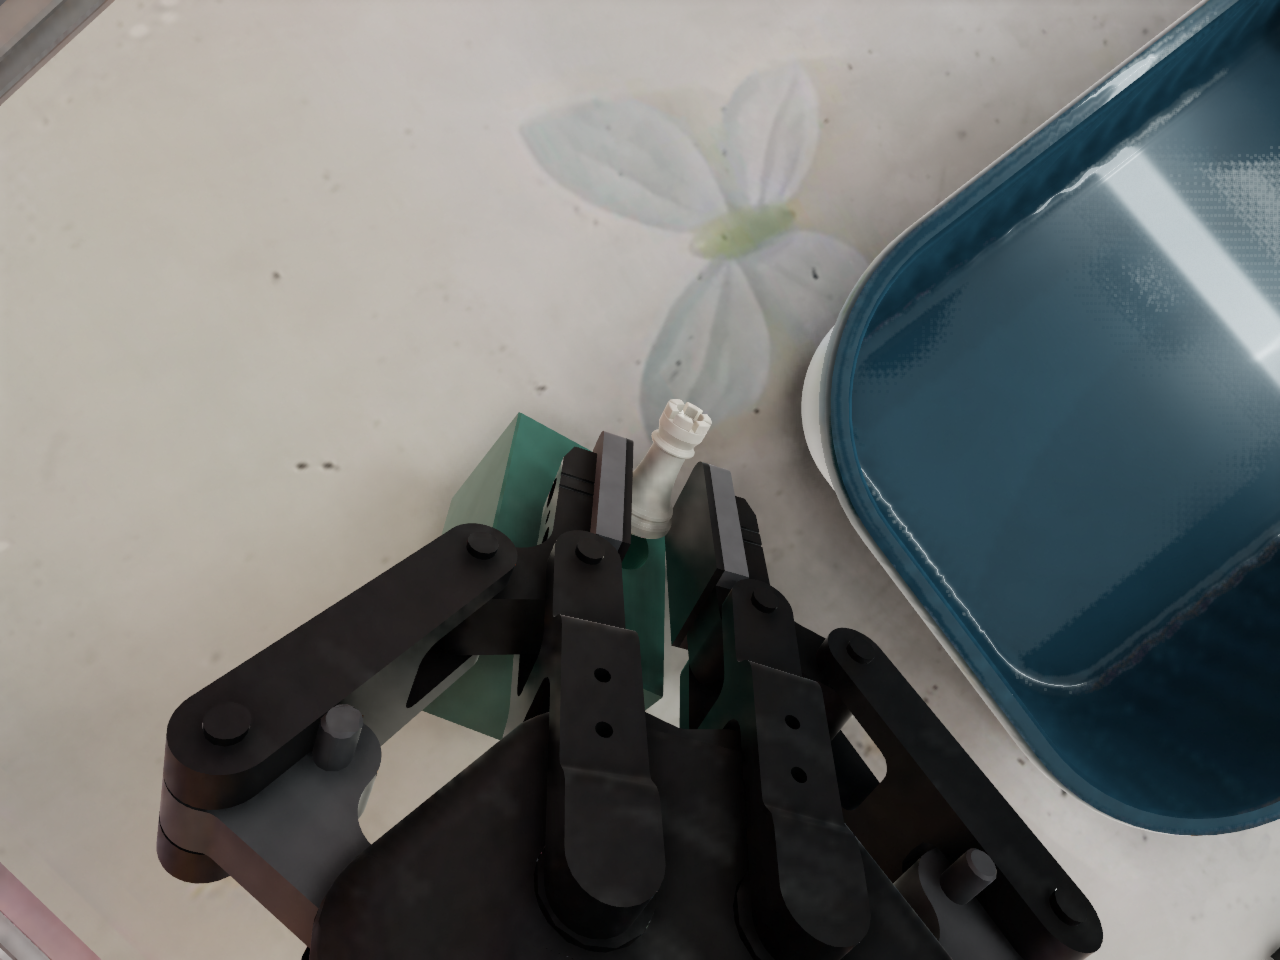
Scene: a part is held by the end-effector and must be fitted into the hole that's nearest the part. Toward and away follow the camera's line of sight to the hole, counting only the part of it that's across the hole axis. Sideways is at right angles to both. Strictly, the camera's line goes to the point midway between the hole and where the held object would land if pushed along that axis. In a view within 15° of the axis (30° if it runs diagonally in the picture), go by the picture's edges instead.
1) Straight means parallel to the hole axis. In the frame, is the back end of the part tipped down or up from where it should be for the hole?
up
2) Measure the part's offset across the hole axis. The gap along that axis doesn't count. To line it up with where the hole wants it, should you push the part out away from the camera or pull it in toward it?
Push out
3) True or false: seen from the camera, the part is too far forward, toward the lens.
True
